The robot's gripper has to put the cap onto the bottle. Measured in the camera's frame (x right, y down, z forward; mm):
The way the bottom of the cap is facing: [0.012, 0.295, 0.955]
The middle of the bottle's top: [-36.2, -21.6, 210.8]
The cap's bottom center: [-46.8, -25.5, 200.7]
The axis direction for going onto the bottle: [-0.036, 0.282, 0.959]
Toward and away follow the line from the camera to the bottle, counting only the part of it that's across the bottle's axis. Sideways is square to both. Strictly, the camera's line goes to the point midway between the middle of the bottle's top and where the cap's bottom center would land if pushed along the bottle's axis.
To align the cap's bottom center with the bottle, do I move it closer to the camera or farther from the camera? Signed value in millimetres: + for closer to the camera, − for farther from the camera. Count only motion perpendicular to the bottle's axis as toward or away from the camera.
5
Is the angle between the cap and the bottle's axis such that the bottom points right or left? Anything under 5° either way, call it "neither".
neither
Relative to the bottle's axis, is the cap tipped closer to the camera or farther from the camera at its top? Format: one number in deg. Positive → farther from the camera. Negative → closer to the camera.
2
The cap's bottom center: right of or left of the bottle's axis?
left
